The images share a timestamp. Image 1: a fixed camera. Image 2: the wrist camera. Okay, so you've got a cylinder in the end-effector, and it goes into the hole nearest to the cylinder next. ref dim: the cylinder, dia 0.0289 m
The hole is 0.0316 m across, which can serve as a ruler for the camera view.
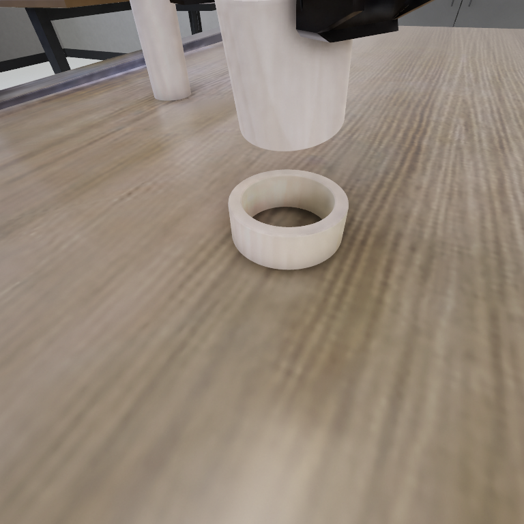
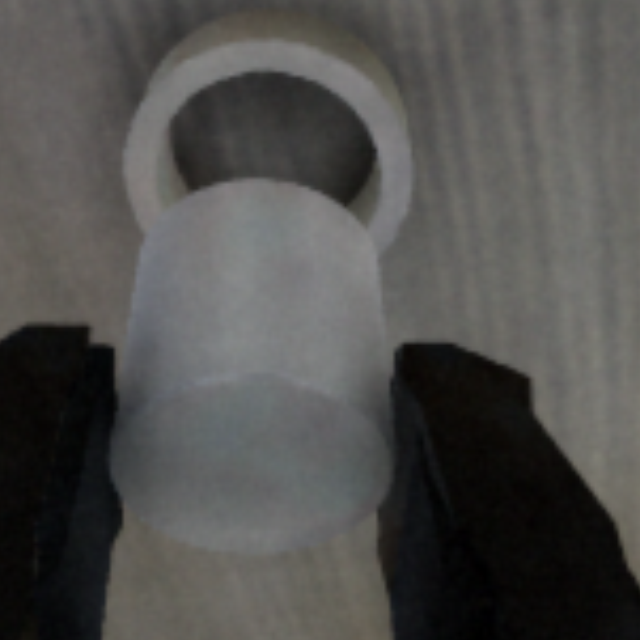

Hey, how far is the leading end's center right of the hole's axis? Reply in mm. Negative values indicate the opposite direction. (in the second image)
0
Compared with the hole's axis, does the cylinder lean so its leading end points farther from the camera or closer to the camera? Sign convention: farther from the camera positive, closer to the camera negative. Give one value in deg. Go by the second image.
-11.1
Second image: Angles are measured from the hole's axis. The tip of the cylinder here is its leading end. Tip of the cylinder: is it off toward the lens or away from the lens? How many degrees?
Toward the lens, 11.1°
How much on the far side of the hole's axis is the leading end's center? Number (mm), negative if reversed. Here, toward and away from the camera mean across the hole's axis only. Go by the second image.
0
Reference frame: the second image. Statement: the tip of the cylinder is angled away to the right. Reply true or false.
false
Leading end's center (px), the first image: [291, 120]
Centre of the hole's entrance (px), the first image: [287, 197]
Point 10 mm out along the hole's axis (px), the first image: [288, 170]
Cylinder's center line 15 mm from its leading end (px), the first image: [288, 59]
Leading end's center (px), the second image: [259, 274]
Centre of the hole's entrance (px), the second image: [268, 181]
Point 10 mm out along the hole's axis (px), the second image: [263, 213]
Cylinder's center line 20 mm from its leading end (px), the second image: [255, 398]
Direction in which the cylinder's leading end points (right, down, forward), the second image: [-0.02, -0.67, 0.74]
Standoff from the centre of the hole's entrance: 25 mm
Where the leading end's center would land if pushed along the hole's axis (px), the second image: [270, 184]
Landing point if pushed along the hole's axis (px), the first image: [287, 198]
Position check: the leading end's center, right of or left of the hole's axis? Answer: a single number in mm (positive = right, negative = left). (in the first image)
0
